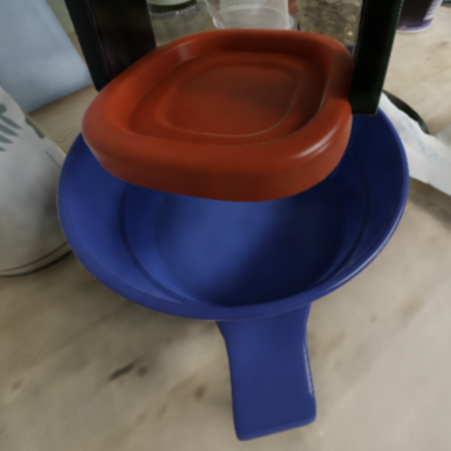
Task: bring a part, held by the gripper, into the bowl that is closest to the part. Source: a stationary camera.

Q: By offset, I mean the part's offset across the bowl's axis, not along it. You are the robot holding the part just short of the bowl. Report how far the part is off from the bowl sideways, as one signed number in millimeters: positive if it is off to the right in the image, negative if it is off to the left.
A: -1.4 mm
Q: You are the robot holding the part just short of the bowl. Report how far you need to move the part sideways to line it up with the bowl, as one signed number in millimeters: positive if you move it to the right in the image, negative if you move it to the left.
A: +1.4 mm
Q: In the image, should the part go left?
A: No
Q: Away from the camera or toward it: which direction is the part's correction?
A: Toward the camera.
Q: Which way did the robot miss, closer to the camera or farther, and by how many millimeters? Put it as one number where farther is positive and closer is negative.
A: +1.4 mm
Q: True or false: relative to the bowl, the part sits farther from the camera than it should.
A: True
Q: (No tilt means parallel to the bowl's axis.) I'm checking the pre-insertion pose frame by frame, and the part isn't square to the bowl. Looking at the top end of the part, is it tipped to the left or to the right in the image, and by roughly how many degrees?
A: To the left, about 5°
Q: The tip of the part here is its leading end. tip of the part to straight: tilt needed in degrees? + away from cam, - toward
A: +3°
